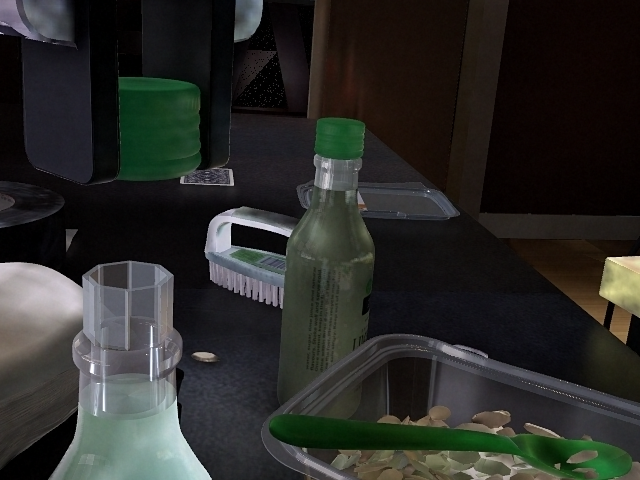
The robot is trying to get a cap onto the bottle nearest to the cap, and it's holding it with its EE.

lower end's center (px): (140, 168)
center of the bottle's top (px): (128, 275)
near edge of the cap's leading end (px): (140, 182)
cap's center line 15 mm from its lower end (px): (139, 97)
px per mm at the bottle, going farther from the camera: 1.5
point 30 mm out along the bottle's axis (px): (128, 146)
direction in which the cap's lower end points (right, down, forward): [-0.06, 0.95, 0.30]
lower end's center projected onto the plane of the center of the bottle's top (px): (139, 286)
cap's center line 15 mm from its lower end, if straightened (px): (140, 97)
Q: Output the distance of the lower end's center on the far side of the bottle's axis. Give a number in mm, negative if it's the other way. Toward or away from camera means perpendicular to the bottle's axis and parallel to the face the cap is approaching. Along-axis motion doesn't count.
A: -7.2
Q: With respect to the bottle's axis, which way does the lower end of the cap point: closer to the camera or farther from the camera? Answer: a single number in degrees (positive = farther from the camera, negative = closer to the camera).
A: 0
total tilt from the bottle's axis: 1°
